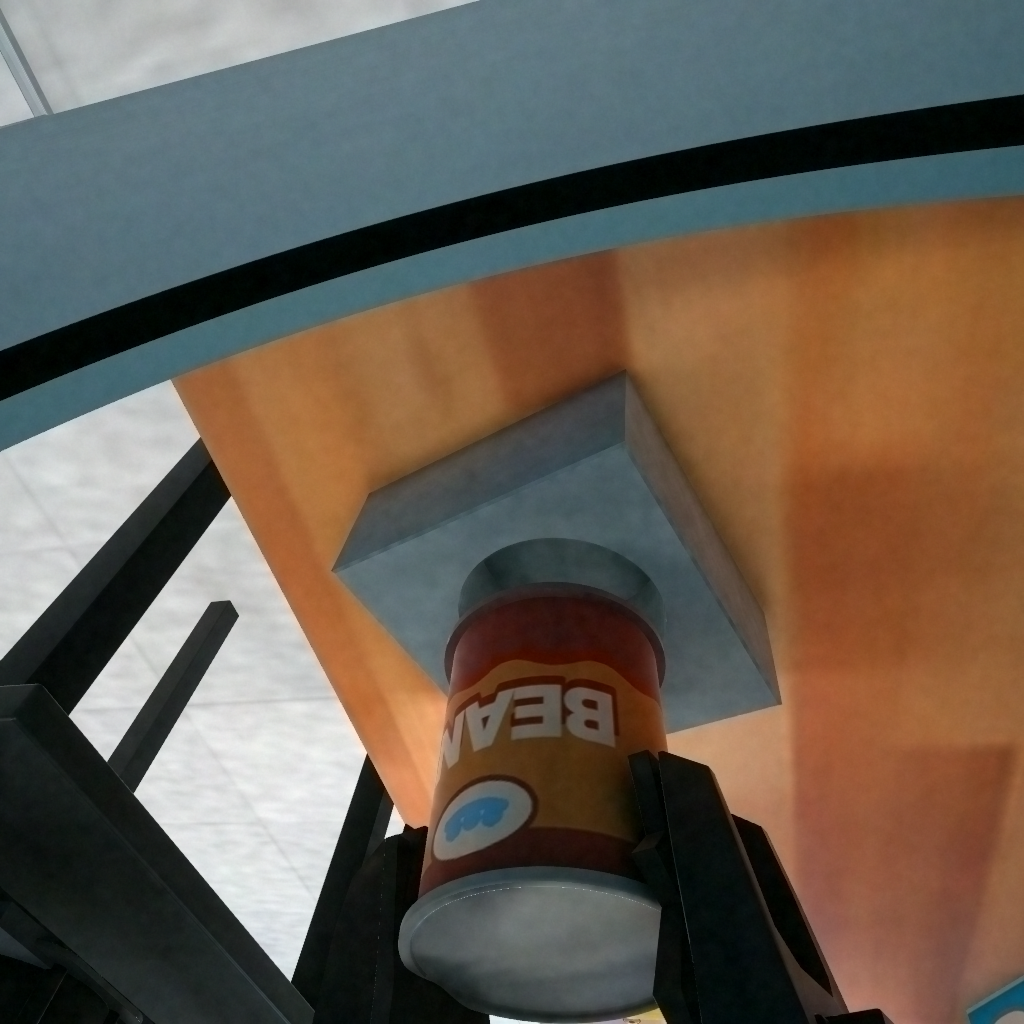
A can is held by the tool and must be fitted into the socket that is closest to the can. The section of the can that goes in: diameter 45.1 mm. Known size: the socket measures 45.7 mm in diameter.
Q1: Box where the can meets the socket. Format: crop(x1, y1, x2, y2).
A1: crop(190, 394, 820, 1024)
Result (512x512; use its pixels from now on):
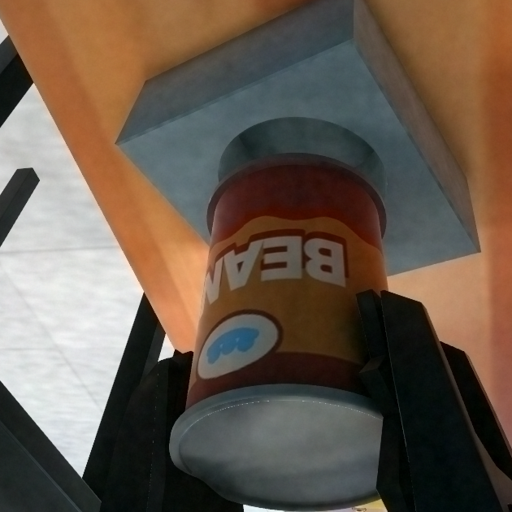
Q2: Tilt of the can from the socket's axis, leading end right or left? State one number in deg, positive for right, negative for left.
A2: -4.5
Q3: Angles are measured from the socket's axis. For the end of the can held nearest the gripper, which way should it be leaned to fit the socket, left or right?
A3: left
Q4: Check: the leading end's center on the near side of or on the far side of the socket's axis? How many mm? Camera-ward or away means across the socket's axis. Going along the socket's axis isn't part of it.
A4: 0 mm
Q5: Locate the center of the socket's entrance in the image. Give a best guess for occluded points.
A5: (301,183)
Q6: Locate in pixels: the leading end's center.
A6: (295,219)
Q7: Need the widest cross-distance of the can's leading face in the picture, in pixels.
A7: 178
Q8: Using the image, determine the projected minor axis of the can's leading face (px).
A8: 122
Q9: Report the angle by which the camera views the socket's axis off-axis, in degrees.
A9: 44.4
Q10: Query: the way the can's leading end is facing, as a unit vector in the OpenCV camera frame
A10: [0.05, -0.59, 0.80]
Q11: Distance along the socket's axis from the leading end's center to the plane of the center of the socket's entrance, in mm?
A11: 13 mm
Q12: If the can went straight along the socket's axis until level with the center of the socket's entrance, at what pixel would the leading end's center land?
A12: (299,183)
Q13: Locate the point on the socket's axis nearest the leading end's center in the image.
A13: (297,218)
